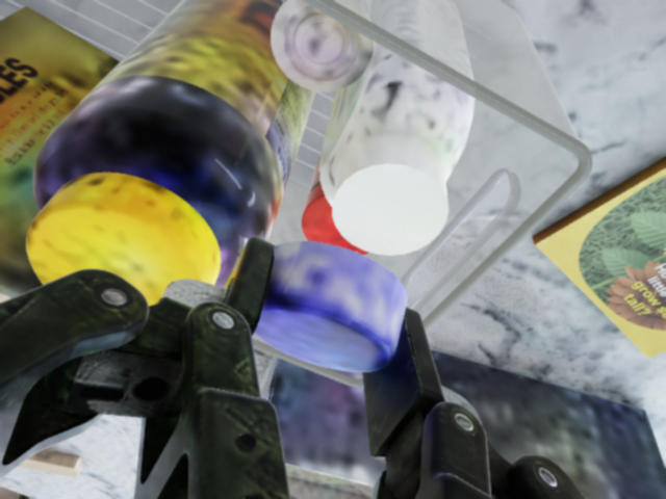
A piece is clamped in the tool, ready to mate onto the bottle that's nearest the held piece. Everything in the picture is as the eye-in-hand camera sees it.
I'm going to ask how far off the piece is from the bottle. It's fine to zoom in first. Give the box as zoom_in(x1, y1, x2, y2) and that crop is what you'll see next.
zoom_in(190, 40, 490, 340)
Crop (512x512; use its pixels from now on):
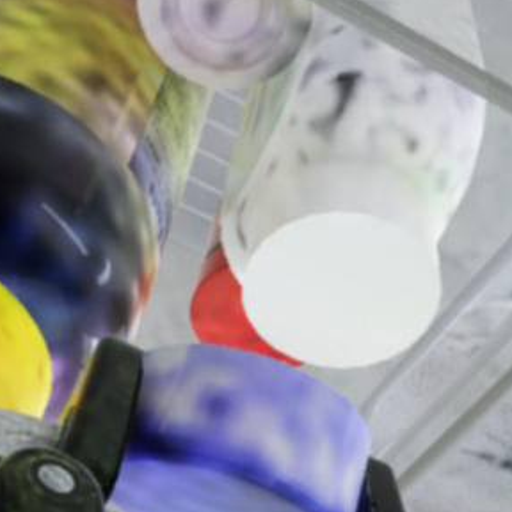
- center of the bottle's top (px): [340, 296]
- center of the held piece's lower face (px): [246, 413]
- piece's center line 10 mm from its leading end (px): [227, 471]
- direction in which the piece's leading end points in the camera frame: [0.28, -0.83, 0.48]
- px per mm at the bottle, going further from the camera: 4.4
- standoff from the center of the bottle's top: 33.4 mm
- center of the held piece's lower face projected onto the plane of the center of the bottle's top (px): [267, 283]
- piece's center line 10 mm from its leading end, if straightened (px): [238, 461]
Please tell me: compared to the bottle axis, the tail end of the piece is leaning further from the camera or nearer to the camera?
further
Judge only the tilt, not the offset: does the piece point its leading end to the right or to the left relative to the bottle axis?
right
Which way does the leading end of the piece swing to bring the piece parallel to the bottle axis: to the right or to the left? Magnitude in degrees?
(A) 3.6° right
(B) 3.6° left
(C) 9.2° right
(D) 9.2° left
D
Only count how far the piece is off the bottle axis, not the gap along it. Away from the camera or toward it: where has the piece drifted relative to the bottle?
Toward it
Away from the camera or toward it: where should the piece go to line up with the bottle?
Away from it
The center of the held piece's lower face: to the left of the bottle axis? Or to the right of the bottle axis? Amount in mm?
13.3 mm left
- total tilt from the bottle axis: 20.5°
